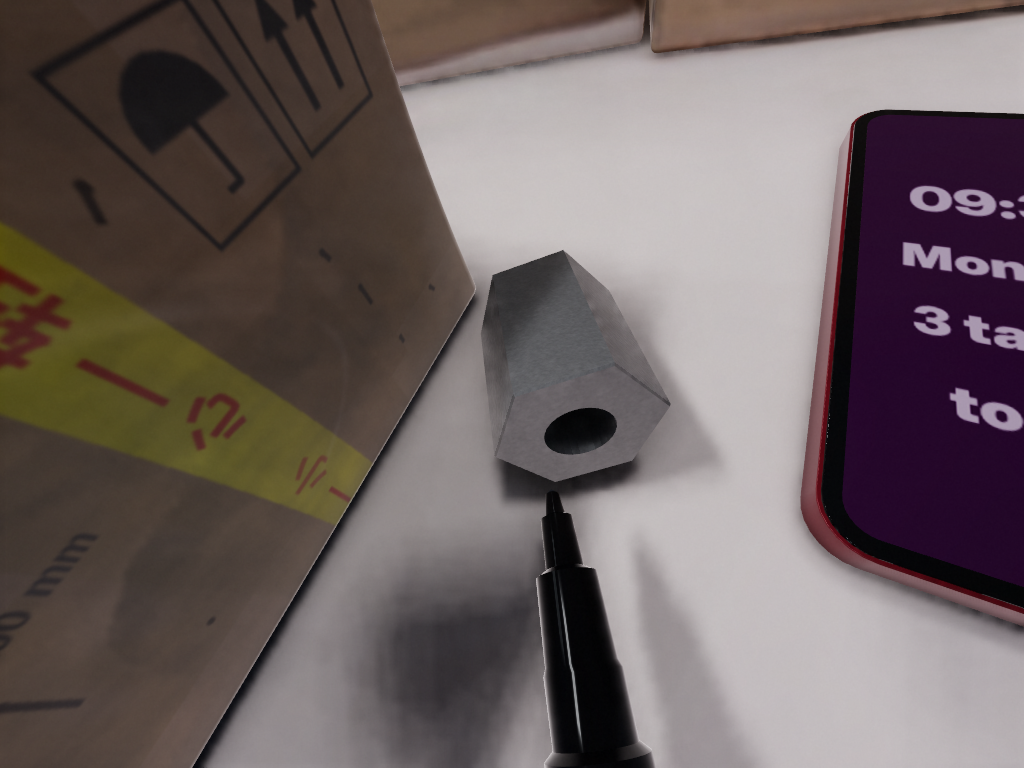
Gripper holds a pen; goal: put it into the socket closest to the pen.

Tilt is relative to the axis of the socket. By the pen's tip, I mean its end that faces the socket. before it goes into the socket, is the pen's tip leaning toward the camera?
yes

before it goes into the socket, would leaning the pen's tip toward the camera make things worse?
yes

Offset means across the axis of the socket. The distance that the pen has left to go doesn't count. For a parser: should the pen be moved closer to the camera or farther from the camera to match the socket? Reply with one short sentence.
It should be moved closer to the camera.

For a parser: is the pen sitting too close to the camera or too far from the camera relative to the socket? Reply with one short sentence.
It is too far from the camera.

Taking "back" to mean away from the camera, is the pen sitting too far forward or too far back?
too far back

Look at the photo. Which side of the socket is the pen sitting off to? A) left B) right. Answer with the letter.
A

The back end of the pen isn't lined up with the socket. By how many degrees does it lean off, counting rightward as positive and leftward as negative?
-3°

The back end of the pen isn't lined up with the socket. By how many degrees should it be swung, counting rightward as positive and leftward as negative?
+3°
